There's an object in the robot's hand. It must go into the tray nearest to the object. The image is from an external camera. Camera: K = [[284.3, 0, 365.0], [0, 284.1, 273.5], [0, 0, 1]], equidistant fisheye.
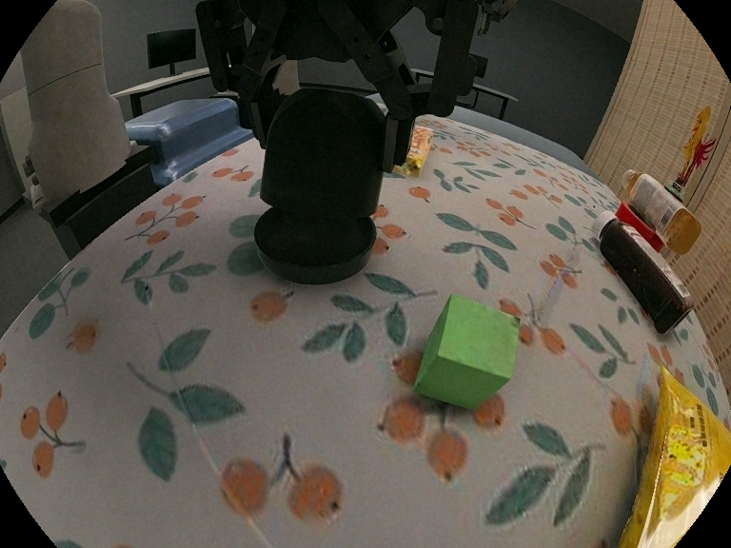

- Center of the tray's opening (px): [315, 226]
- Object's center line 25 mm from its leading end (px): [324, 161]
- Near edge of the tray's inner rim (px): [314, 266]
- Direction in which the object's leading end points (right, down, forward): [-0.19, 0.86, 0.47]
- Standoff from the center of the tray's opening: 1.95 cm
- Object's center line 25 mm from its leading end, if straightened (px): [320, 163]
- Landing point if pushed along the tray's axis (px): [318, 222]
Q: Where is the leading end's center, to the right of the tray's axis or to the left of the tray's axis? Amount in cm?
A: Right, 0.18 cm
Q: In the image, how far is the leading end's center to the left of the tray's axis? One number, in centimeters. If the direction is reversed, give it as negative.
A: -0.18
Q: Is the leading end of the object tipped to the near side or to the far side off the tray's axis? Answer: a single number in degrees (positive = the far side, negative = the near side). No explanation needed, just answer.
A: -15
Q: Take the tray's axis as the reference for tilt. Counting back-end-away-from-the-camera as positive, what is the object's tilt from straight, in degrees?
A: 15 degrees
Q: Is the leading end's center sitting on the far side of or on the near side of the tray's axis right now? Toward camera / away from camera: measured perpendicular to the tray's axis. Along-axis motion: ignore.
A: Far side
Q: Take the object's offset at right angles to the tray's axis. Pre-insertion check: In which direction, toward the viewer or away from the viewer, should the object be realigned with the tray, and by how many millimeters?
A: Toward the viewer, 4.1 mm
